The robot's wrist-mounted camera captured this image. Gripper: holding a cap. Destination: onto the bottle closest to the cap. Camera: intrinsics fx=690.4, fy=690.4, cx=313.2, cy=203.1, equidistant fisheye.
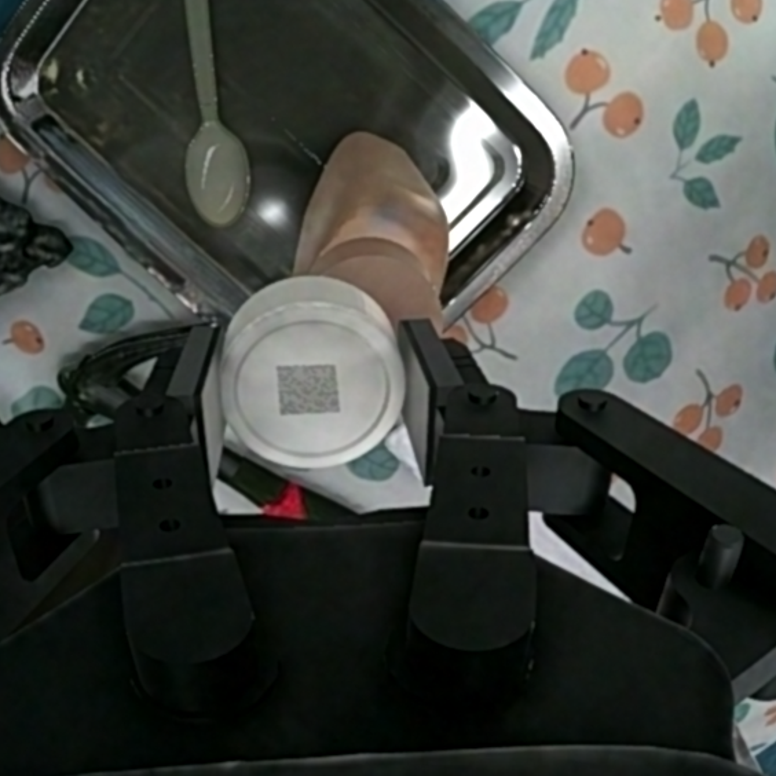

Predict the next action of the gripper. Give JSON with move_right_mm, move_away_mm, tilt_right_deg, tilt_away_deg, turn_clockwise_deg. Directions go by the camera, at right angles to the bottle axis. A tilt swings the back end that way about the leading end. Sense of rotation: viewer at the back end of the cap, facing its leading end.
{"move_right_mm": 15.2, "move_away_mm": -2.9, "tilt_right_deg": -4, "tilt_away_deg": 0, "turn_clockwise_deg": 0}
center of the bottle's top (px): (371, 325)
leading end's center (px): (310, 357)
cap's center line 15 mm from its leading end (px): (311, 386)
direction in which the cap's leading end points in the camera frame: [-0.03, -0.21, 0.98]
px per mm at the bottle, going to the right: 3.9
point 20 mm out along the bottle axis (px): (375, 358)
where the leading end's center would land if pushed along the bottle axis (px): (311, 336)
